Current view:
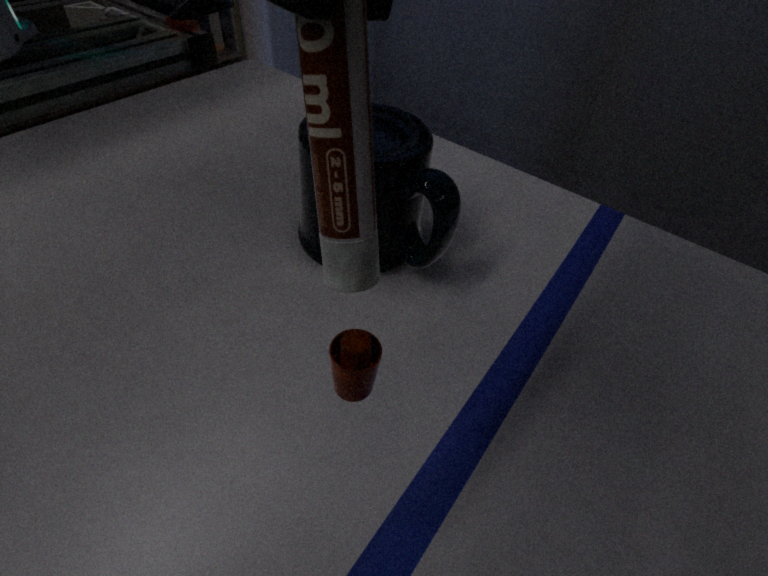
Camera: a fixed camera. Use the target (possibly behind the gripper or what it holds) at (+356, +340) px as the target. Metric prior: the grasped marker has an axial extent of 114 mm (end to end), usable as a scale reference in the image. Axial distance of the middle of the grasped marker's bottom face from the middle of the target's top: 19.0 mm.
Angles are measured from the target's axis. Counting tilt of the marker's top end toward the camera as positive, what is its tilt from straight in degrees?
-18°
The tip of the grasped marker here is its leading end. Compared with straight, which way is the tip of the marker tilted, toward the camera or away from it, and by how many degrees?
Toward the camera, 18°
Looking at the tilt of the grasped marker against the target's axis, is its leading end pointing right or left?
right
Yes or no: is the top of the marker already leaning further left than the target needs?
yes
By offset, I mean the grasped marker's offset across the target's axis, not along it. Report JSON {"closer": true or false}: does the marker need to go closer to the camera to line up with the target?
{"closer": true}
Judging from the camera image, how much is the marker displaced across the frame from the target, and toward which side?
2 mm toward the left
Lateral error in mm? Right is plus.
-2 mm
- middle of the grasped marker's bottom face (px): (352, 279)
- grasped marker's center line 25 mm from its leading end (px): (346, 203)
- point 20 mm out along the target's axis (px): (359, 300)
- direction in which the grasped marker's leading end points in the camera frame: [0.04, 0.88, 0.47]
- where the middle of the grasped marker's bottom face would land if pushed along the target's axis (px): (350, 317)
